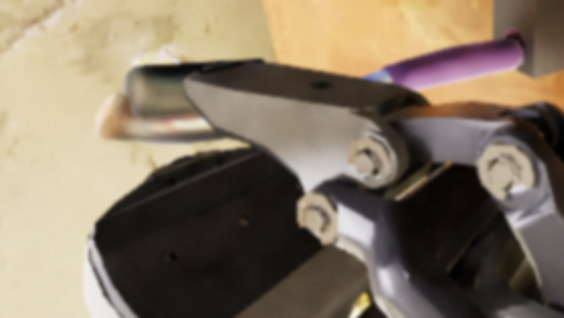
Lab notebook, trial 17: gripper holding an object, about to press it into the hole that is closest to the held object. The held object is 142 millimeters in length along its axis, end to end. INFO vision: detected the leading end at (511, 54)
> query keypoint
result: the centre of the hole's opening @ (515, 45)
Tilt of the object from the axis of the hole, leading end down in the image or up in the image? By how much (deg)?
Down, 3°

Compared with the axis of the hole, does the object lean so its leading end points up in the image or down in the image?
Down

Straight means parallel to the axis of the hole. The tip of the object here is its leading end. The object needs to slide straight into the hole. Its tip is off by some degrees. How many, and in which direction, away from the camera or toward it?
17 degrees, away from the camera.

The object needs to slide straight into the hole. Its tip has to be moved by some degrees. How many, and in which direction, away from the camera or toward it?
17 degrees, toward the camera.

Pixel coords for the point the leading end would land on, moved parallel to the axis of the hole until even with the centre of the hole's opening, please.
(516, 52)
